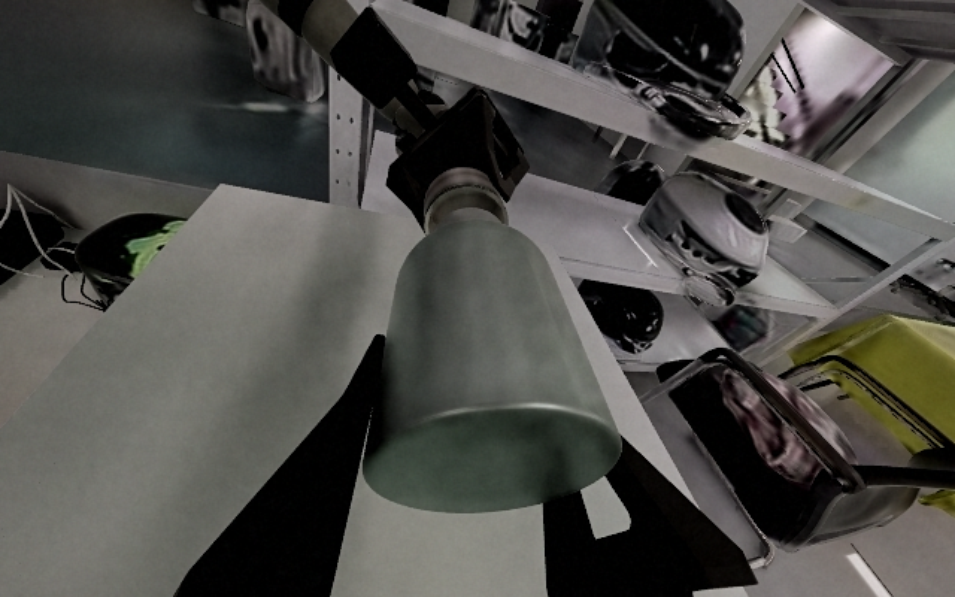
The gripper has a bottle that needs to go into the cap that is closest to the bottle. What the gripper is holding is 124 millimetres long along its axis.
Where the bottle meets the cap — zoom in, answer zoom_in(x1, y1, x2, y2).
zoom_in(250, 10, 760, 520)
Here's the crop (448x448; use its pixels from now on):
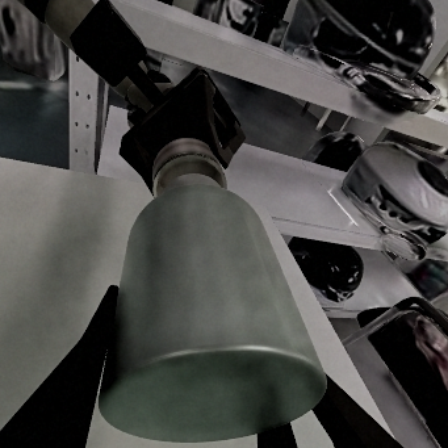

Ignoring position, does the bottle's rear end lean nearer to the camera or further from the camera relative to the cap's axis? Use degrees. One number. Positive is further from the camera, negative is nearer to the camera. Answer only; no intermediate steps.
-3

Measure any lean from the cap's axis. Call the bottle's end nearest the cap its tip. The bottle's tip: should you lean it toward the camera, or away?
toward
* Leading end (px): (193, 203)
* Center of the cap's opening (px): (190, 190)
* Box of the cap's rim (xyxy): [156, 158, 223, 218]
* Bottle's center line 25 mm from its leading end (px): (195, 226)
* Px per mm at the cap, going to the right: 1.4
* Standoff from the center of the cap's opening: 16 mm
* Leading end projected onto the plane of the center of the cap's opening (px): (190, 190)
